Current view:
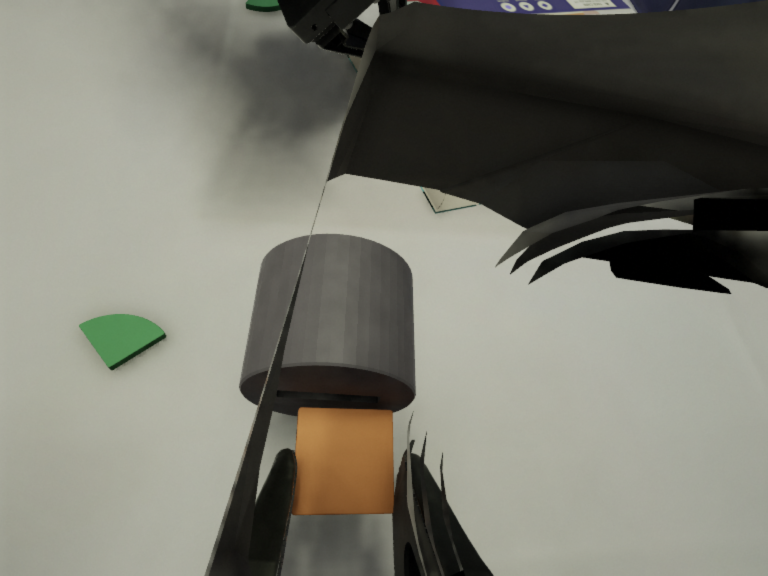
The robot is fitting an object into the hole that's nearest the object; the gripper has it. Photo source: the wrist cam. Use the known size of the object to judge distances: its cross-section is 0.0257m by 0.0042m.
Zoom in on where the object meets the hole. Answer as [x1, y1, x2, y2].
[190, 330, 410, 550]
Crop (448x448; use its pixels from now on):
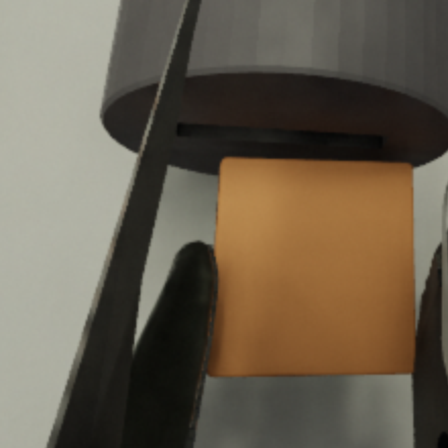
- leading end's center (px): (317, 162)
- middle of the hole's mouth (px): (282, 136)
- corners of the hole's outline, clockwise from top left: (175, 122), (389, 135), (382, 148), (176, 136)
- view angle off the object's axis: 80°
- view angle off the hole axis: 73°
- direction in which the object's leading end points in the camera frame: [-0.01, -0.91, 0.42]
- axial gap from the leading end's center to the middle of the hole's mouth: 1.8 mm
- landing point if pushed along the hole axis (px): (317, 149)
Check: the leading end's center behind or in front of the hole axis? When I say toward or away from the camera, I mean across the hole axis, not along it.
behind
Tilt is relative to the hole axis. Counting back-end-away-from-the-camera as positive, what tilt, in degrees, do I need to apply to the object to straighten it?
-6 degrees
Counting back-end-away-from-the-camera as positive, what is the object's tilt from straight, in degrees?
6 degrees
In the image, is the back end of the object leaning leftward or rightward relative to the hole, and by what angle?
Rightward, 2°
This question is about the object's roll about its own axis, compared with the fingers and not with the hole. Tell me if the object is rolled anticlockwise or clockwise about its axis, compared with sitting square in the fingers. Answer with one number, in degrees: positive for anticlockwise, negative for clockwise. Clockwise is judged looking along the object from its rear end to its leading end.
-2
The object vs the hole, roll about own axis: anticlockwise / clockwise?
clockwise
